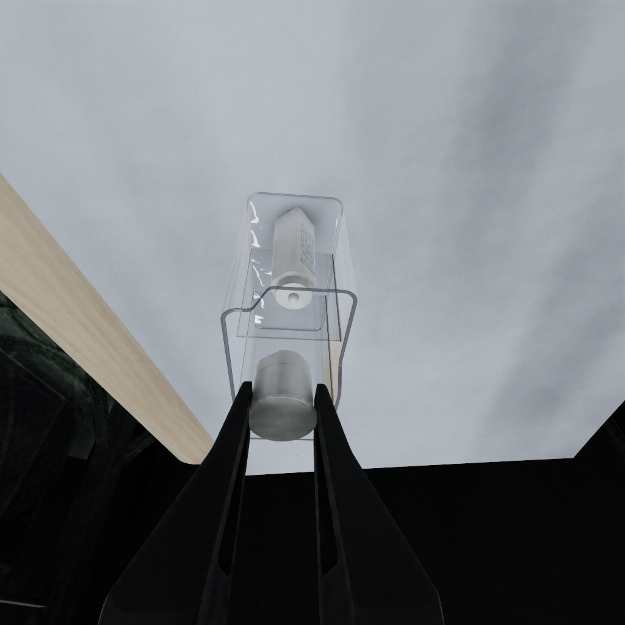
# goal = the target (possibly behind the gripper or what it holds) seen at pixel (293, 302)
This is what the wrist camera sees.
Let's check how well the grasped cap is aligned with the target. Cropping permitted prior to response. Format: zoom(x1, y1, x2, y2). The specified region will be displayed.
zoom(190, 270, 370, 450)
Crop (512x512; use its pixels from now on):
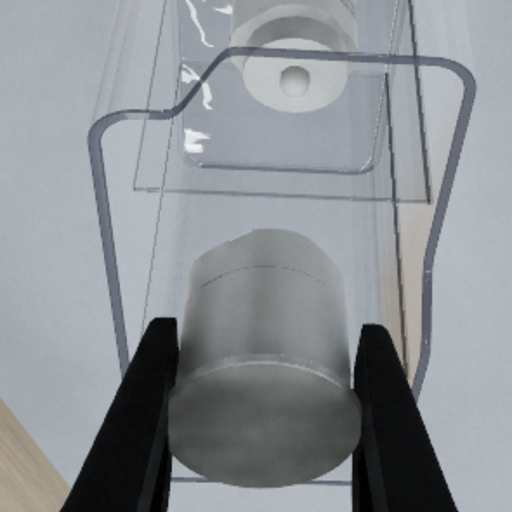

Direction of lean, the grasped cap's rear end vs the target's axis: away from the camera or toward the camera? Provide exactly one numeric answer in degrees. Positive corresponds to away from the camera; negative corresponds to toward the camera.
-10

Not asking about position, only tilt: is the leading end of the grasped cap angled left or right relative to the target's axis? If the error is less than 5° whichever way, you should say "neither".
neither

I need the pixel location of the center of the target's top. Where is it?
(294, 91)

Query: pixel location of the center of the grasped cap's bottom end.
(267, 286)

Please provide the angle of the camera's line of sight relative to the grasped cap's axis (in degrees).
46°

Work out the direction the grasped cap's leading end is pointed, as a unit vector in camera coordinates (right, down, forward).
[-0.04, -0.60, 0.80]

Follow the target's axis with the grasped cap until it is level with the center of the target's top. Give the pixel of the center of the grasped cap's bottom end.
(276, 90)

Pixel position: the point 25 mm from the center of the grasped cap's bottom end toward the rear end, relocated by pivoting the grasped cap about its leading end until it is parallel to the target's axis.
(260, 440)
